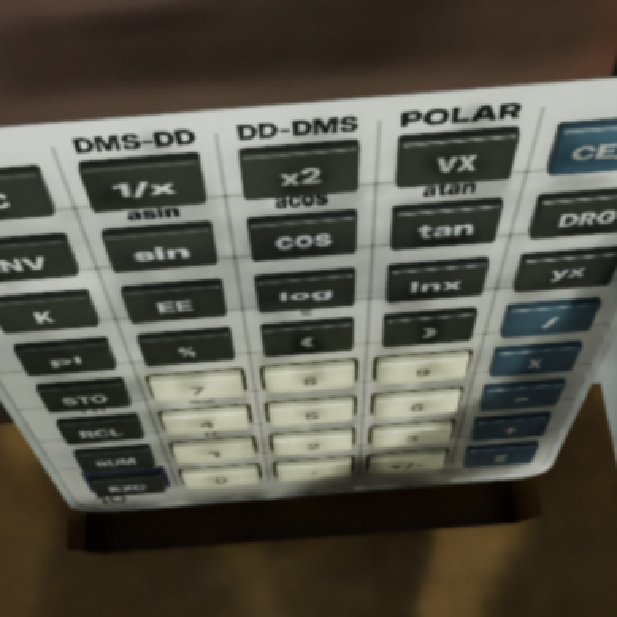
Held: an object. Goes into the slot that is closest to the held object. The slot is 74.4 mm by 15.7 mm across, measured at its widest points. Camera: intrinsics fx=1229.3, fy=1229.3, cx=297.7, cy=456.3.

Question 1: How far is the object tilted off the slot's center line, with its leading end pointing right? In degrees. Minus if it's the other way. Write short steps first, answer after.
Leading end at (308, 462)
50 mm back along its center line: (298, 308)
If it were straight, that would be at (311, 277)
The difference has a component of 12.5 px left
At about 8.94 px/mm, that's 12.5 / 8.94 = 1.4 mm
Its rear end leans asin(1.4 / 50) = 2° that way, so its leading end points right
Final answer: 2

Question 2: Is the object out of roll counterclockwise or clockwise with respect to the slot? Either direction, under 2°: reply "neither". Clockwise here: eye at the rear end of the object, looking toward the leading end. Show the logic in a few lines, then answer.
Across its leading end, its midline runs from (82, 481) to (534, 444)
Matched to the slot, that would run from (82, 481) to (534, 443)
So it's rolled about 0°
Final answer: neither

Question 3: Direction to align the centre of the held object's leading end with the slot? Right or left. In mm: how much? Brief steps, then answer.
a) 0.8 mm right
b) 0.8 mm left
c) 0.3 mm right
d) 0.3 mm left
Leading end at (308, 462), slot at (302, 492)
Gap along the axis ≈ 12.1 mm
Pushed straight in, it lands at (307, 494)
Its miss has a component of 5.1 px right
Scale that way ≈ 6.31 px/mm
Offset = 5.1 / 6.31 = 0.8 mm
Final answer: b

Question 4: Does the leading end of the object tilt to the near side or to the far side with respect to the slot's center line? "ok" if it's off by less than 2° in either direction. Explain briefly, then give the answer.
Leading end at (308, 462)
50 mm back along its center line: (298, 308)
If it were straight, that would be at (311, 277)
The difference has a component of 30.4 px to the near side
At about 7.61 px/mm, that's 30.4 / 7.61 = 4.0 mm
Its rear end leans asin(4.0 / 50) = 5° that way, so its leading end points to the far side
Final answer: Far side

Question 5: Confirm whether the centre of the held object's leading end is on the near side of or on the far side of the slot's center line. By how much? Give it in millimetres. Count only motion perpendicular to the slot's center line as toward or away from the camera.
Near side, 0.3 mm
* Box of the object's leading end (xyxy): [81, 411, 539, 515]
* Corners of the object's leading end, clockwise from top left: (81, 447), (529, 411), (539, 478), (82, 515)
